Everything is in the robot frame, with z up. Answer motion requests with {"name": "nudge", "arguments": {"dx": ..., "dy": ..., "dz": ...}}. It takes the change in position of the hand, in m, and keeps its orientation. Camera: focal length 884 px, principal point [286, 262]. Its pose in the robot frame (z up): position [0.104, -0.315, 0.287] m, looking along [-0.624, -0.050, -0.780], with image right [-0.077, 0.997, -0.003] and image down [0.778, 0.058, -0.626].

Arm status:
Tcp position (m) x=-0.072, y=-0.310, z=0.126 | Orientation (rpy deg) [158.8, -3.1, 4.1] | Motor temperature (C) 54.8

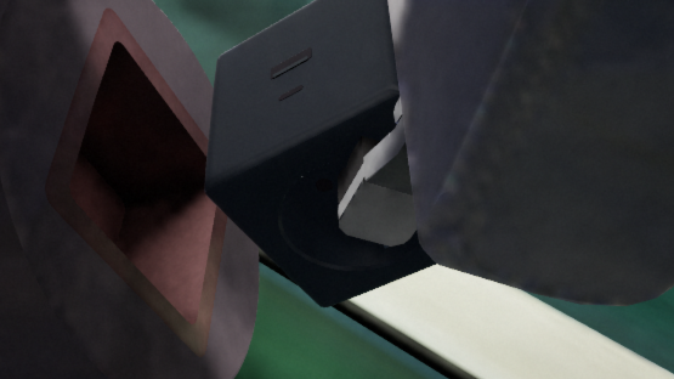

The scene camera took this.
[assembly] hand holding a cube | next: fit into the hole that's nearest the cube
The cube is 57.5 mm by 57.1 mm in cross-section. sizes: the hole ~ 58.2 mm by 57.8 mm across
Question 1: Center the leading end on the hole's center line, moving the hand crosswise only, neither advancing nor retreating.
{"name": "nudge", "arguments": {"dx": 0.010, "dy": -0.009, "dz": 0.019}}

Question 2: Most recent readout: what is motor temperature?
54.8 C

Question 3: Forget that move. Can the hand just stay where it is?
{"name": "nudge", "arguments": {"dx": 0.000, "dy": 0.000, "dz": 0.000}}
